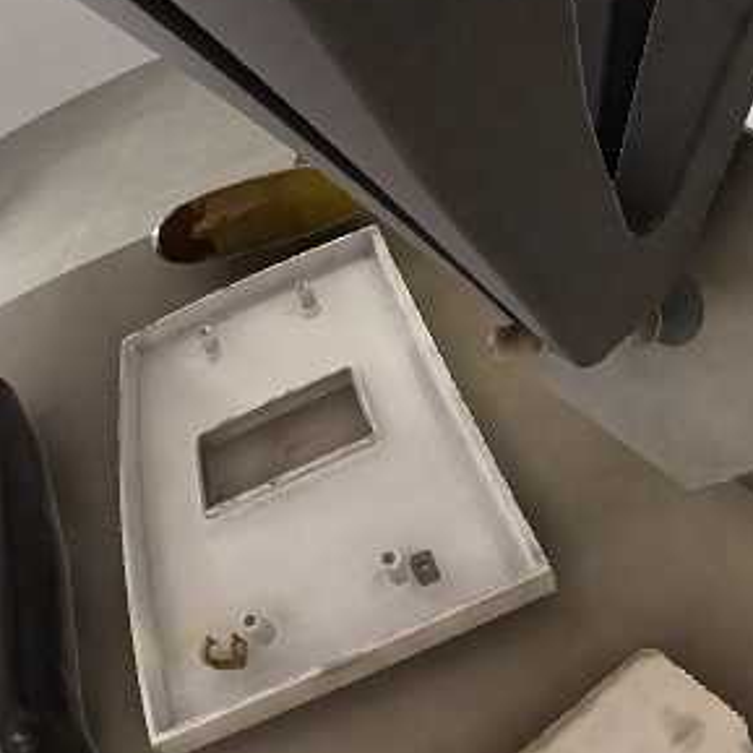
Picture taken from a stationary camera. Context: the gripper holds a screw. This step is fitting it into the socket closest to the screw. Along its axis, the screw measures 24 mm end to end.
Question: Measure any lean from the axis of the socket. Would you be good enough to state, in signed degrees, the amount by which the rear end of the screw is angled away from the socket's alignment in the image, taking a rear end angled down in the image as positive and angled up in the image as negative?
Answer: -13°

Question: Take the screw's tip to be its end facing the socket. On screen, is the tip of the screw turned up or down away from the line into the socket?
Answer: down

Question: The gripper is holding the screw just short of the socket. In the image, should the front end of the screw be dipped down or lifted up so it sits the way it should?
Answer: up

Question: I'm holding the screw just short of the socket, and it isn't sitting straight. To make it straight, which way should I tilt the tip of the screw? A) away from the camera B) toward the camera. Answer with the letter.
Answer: B

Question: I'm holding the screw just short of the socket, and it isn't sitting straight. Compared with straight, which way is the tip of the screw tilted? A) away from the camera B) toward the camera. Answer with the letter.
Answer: A

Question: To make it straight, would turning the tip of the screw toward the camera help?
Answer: Yes

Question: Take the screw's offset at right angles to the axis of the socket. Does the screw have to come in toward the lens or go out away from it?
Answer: in
